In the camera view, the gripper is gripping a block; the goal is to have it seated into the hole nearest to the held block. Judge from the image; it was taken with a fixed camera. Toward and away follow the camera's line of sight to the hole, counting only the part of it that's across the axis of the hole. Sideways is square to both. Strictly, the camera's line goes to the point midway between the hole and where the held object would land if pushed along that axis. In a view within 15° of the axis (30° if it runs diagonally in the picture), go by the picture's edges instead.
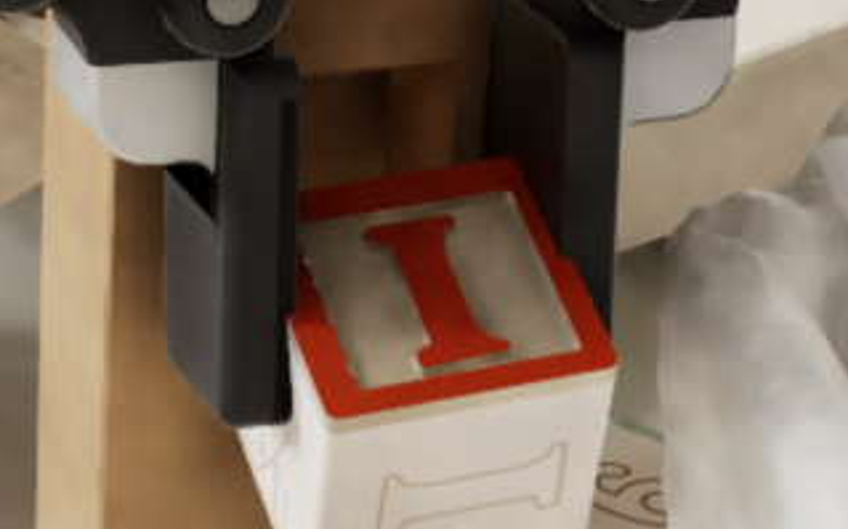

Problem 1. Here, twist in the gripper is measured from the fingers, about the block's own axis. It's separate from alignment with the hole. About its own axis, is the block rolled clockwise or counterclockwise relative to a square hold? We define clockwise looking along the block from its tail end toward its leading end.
Counterclockwise
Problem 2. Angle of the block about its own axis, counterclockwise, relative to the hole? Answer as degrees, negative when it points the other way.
6
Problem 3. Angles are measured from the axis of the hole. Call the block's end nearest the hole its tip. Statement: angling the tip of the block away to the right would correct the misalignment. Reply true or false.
false
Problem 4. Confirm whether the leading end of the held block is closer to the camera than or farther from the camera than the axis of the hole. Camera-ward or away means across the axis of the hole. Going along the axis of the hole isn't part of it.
Farther
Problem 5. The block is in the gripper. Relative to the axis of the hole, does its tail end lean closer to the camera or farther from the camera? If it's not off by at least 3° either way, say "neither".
Farther
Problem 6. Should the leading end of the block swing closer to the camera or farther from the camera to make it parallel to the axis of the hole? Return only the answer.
Farther
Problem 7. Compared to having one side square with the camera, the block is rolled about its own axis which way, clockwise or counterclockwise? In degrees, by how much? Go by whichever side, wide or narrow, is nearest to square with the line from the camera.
19° clockwise
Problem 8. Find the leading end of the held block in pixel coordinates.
(372,280)
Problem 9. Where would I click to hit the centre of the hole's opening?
(313,210)
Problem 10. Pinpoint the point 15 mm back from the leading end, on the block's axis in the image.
(416,387)
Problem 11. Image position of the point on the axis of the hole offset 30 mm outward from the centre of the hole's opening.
(422,347)
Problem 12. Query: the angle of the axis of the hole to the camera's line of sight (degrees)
34
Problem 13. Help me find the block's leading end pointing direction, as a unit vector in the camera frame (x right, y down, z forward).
[-0.34, -0.71, 0.61]
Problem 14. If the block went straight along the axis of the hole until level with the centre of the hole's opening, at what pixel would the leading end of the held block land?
(348,251)
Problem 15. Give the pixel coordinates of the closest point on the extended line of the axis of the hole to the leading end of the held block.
(336,239)
